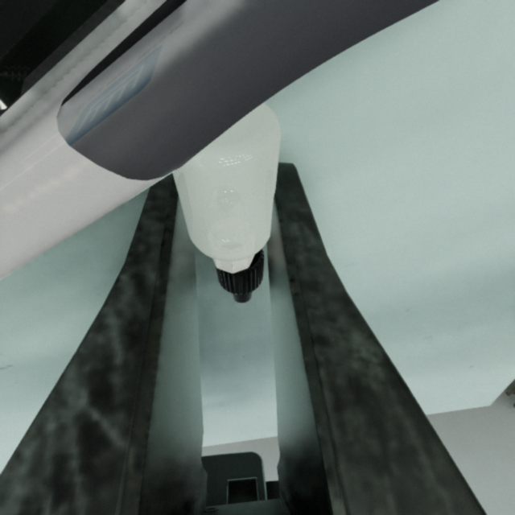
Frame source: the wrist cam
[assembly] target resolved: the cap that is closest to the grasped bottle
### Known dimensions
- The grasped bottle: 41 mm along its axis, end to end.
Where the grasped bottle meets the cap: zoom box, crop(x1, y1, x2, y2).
crop(90, 130, 360, 400)
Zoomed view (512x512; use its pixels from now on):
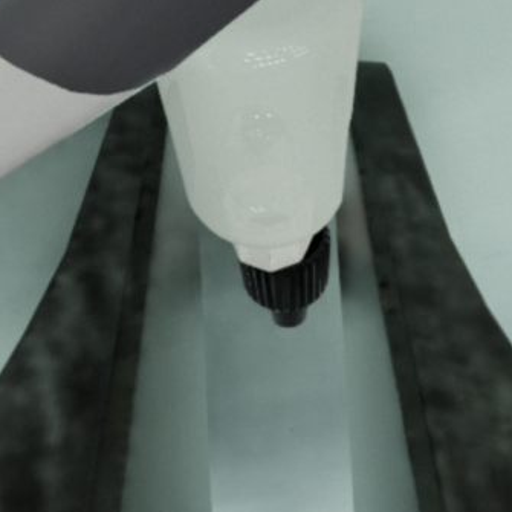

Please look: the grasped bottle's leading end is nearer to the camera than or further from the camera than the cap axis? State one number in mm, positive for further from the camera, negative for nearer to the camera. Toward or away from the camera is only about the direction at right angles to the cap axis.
-8

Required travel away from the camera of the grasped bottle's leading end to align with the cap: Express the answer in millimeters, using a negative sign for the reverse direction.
+8

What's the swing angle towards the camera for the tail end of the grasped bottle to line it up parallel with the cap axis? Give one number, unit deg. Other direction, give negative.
-8.9

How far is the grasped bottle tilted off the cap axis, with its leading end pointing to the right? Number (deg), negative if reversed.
-0.6

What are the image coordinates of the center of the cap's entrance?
(282, 233)

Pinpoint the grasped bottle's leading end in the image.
(271, 236)

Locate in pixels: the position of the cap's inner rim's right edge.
(322, 230)

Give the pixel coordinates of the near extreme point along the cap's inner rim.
(285, 264)

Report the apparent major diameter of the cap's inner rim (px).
81 px

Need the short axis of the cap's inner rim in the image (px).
59 px

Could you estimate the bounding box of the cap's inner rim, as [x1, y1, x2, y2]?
[242, 205, 322, 264]

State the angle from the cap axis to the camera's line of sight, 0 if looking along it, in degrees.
43.3 degrees

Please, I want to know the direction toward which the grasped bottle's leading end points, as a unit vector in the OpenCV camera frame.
[-0.02, 0.55, 0.83]

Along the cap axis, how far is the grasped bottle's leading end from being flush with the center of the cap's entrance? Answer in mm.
8 mm

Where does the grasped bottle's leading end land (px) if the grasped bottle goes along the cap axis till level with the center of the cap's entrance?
(275, 272)
